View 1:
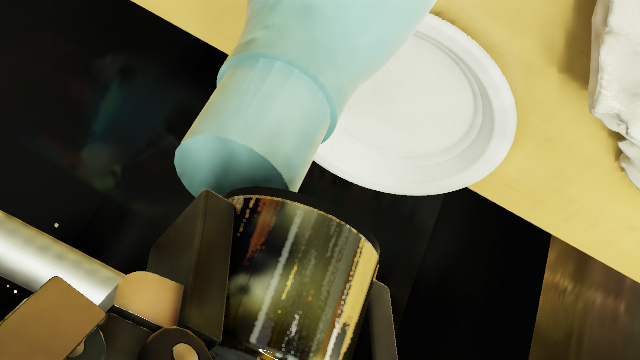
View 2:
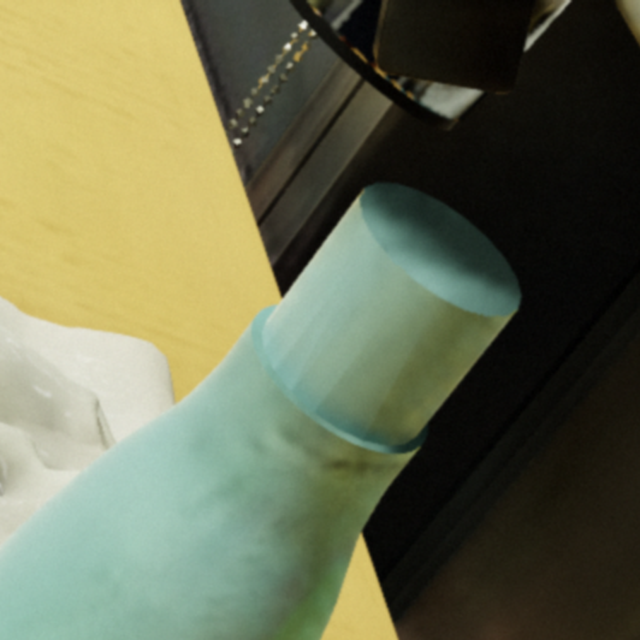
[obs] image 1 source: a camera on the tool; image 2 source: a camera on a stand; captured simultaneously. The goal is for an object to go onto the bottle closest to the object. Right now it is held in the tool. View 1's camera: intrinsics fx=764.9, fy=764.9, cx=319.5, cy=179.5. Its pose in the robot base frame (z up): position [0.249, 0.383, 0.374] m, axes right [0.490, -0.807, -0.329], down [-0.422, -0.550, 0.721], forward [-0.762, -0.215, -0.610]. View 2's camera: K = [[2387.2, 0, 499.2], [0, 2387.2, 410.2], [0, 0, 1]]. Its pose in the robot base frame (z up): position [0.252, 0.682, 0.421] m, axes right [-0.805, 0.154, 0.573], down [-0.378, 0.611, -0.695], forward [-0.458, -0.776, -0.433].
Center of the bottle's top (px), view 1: (231, 182)
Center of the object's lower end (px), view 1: (299, 229)
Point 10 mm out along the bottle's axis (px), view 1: (215, 211)
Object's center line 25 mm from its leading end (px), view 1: (261, 335)
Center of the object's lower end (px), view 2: (366, 54)
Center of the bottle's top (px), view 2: (442, 247)
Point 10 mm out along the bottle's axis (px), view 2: (476, 202)
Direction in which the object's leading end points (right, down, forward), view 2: [-0.66, 0.70, 0.27]
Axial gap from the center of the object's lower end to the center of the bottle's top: 17.8 mm
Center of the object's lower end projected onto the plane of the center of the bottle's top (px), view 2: (306, 136)
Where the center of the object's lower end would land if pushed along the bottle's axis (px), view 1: (326, 171)
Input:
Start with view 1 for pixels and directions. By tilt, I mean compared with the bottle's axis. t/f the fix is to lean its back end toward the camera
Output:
true
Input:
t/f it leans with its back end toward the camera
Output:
false
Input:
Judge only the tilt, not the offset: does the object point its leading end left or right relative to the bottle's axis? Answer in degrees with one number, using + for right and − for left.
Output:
-5
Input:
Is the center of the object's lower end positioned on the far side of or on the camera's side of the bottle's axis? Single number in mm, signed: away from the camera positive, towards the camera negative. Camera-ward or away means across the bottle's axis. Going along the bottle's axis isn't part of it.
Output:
-21.4
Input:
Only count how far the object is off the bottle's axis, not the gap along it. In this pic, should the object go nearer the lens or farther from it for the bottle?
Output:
Farther
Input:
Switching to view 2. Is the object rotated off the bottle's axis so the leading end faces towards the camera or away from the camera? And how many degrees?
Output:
Towards, 10°
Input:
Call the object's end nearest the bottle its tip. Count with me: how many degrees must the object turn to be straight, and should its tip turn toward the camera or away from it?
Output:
10 degrees, away from the camera.
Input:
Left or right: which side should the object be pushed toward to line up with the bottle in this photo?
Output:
right
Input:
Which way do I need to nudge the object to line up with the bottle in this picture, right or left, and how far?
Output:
Right, 28.7 mm
